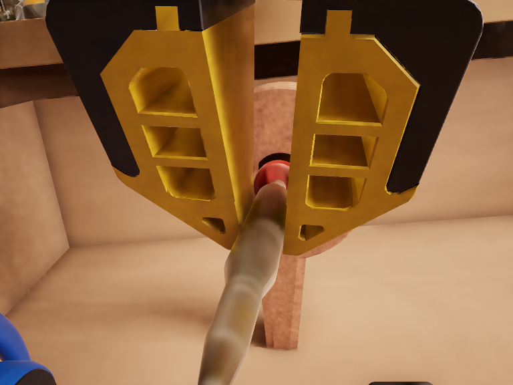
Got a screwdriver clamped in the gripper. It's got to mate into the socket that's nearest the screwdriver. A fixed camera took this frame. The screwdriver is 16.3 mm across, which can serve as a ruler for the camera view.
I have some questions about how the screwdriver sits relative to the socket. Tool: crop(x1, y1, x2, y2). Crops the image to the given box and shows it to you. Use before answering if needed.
crop(210, 100, 380, 270)
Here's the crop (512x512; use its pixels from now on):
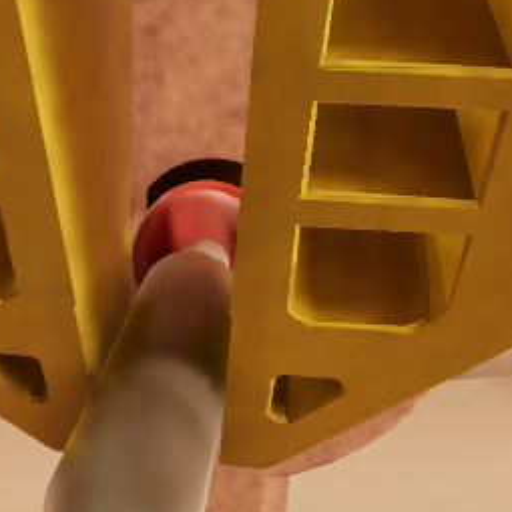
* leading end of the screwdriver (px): [207, 248]
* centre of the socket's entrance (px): [213, 240]
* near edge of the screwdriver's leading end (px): [226, 181]
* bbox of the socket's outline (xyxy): [130, 158, 297, 317]
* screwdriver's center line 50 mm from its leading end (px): [157, 406]
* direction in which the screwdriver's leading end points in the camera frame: [0.13, -0.27, 0.95]
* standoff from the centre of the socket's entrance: 4.5 mm
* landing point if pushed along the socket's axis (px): [211, 236]
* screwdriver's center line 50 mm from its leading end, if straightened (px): [153, 444]
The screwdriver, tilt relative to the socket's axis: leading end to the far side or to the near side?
far side
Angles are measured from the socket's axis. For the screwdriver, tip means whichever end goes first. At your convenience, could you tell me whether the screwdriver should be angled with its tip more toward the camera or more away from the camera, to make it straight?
Toward
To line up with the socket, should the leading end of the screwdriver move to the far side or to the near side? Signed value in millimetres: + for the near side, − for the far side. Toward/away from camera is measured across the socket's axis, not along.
-0.3
